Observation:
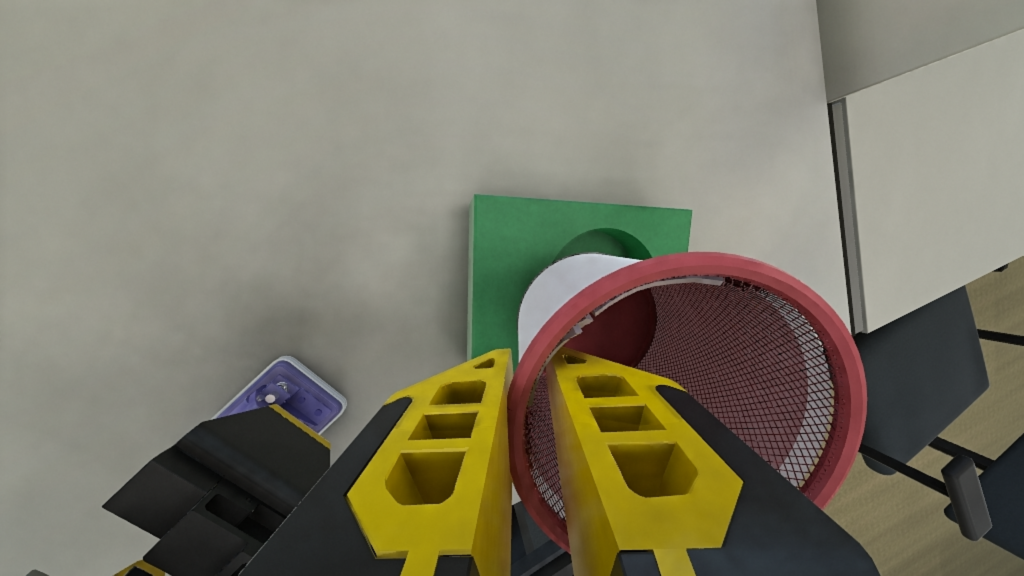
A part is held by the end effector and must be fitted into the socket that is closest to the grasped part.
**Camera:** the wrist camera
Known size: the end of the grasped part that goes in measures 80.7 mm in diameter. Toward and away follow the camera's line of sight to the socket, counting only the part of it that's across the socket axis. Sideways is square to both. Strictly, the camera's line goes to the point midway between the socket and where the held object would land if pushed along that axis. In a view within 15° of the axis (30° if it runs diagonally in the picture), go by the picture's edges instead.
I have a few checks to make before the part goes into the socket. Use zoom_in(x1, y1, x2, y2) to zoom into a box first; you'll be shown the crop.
zoom_in(360, 160, 690, 490)
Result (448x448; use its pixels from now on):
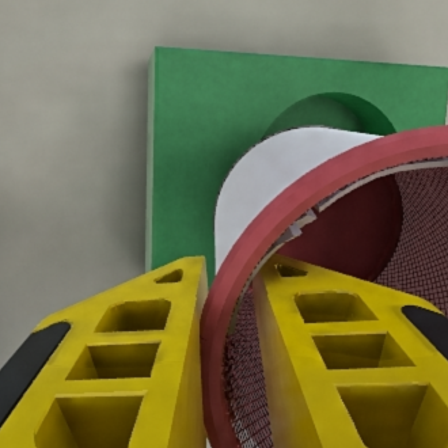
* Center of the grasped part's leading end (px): (307, 220)
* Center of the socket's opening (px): (331, 178)
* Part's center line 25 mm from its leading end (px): (325, 240)
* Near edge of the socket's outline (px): (257, 147)
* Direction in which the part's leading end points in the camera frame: [-0.01, -0.18, 0.98]
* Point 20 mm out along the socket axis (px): (353, 184)
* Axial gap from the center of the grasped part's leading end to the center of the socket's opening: 30.5 mm
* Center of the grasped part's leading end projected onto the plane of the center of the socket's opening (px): (280, 205)
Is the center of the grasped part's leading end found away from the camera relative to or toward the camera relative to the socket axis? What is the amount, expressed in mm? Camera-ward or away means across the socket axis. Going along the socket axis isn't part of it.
20.3 mm toward
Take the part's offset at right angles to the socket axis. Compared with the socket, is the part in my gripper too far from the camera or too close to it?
It's too close to the camera.
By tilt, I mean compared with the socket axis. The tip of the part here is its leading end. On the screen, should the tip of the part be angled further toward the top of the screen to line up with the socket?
No
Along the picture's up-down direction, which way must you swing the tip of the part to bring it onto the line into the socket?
Downward
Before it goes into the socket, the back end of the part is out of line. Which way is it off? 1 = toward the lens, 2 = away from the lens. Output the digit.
1
